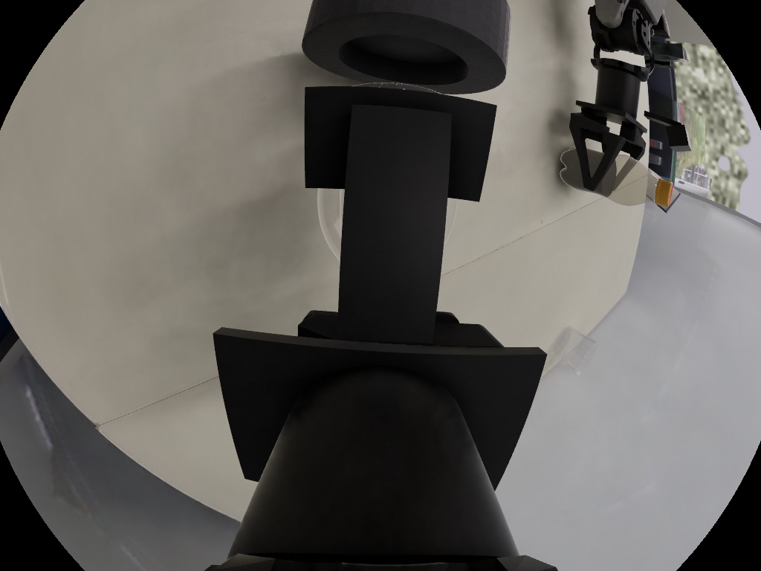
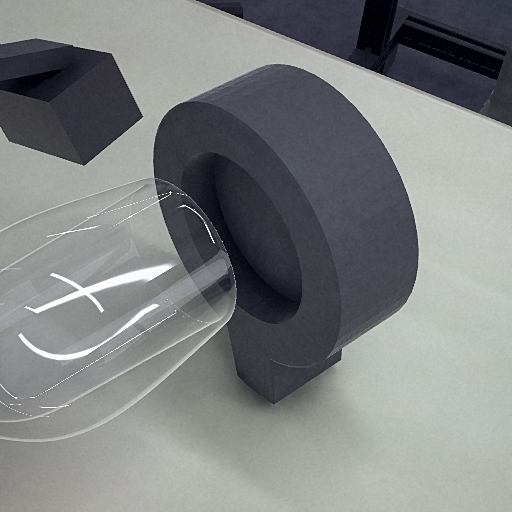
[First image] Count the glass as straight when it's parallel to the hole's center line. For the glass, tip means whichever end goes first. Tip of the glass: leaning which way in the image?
Left
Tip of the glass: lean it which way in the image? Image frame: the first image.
Right
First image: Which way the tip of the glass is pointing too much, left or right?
It points too much to the left.
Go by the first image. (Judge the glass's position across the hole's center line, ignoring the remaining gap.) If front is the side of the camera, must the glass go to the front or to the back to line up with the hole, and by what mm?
To the back, 6.0 mm.
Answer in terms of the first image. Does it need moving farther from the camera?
Yes.
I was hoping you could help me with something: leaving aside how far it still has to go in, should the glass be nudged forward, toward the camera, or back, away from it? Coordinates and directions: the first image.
back
